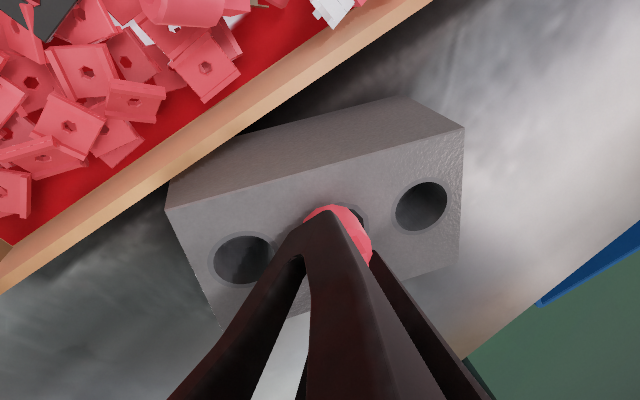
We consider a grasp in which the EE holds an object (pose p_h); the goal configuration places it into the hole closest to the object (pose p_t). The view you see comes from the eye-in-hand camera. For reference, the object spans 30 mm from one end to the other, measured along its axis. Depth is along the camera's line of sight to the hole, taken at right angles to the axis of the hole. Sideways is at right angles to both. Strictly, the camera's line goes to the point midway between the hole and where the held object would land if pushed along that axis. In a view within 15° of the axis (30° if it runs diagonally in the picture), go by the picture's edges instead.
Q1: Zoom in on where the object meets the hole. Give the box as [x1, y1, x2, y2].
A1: [240, 170, 370, 300]
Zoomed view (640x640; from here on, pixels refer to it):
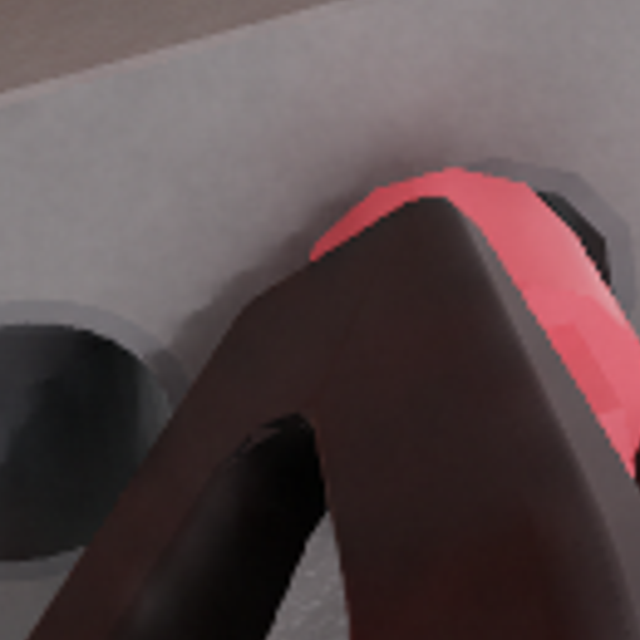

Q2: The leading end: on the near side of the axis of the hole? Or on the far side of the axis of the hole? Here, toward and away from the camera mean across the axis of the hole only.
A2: near side

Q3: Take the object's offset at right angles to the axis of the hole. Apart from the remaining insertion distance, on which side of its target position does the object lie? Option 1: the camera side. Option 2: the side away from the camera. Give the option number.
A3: 1

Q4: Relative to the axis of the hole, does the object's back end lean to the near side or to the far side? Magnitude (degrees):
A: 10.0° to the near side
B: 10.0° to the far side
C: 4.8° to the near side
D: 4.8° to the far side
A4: C

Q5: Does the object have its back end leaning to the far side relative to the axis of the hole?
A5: no

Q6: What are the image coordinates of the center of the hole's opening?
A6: (473, 311)

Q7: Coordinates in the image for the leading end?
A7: (436, 295)

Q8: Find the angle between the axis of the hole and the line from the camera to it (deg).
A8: 39.0°

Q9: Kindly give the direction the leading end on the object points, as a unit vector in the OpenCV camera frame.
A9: [-0.21, -0.43, 0.88]

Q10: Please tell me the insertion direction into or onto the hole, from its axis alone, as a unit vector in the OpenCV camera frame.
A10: [-0.26, -0.48, 0.84]

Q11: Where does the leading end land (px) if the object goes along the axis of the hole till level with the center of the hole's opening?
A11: (427, 276)
